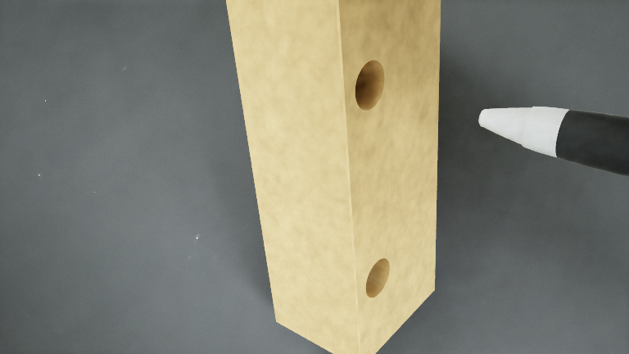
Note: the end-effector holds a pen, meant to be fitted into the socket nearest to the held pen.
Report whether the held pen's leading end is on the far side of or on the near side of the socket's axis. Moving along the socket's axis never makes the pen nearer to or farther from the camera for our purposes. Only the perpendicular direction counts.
Far side
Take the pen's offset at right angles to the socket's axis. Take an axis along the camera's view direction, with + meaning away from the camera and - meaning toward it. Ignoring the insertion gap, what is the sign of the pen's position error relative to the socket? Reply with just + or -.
+
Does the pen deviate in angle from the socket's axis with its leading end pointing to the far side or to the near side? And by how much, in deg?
Near side, 1.1 degrees
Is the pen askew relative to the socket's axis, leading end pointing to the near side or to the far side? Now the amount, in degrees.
Near side, 1.1 degrees
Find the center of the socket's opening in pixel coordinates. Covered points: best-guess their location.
[370, 85]
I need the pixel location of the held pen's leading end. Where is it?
[482, 117]
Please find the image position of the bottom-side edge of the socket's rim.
[364, 110]
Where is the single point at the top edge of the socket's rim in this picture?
[375, 60]
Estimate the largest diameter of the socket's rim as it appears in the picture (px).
51 px
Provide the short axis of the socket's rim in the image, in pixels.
28 px
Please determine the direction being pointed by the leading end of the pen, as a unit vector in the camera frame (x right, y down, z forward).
[-0.78, -0.25, 0.58]
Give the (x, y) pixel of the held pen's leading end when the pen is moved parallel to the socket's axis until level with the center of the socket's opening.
[387, 96]
